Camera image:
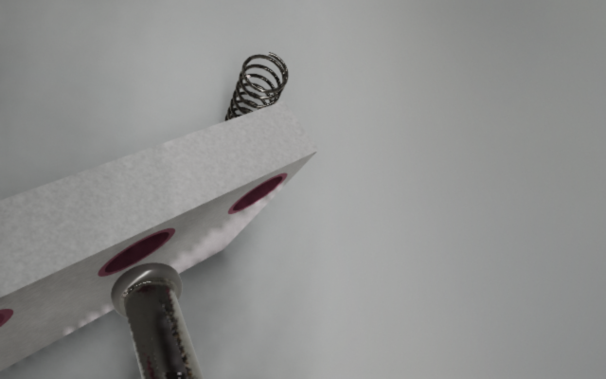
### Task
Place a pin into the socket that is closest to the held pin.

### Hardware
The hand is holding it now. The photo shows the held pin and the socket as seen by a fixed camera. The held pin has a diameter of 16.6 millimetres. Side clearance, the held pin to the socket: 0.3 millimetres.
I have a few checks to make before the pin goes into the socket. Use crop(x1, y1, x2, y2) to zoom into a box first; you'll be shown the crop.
crop(40, 159, 260, 379)
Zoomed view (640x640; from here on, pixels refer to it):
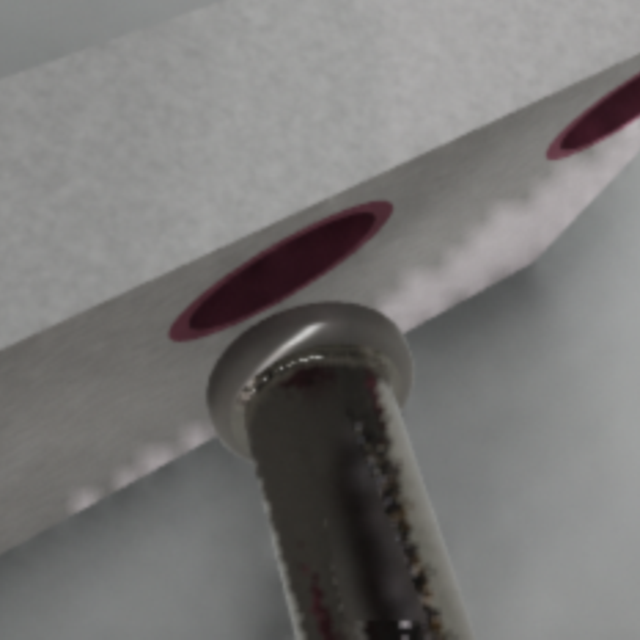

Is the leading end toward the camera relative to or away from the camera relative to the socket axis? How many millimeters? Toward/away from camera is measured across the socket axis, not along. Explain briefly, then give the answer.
Leading end at (308, 371), socket at (284, 271)
Gap along the axis ≈ 8.0 mm
Pushed straight in, it lands at (259, 291)
Its miss has a component of 4.3 px away from the camera
Scale that way ≈ 2.53 px/mm
Offset = 4.3 / 2.53 = 1.7 mm
So: 1.7 mm away

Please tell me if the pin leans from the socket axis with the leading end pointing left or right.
right

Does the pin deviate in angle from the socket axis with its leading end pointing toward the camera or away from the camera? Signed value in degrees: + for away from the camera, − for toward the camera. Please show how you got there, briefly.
If it were straight, the pin would be seen about 81° from end-on
It's seen about 47° from end-on
Its back end leans 81 - 47 = 34° toward the camera, so its leading end points away from the camera
So: 34

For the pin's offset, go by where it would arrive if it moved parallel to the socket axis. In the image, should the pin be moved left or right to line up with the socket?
Right

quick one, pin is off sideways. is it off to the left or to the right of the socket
to the left

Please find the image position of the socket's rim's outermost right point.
(375, 216)

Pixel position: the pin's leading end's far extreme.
(332, 431)

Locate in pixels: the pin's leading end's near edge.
(282, 305)

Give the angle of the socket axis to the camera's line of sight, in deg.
78

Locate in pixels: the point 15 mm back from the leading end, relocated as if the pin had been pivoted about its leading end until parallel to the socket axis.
(403, 525)

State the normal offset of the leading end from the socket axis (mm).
3.1
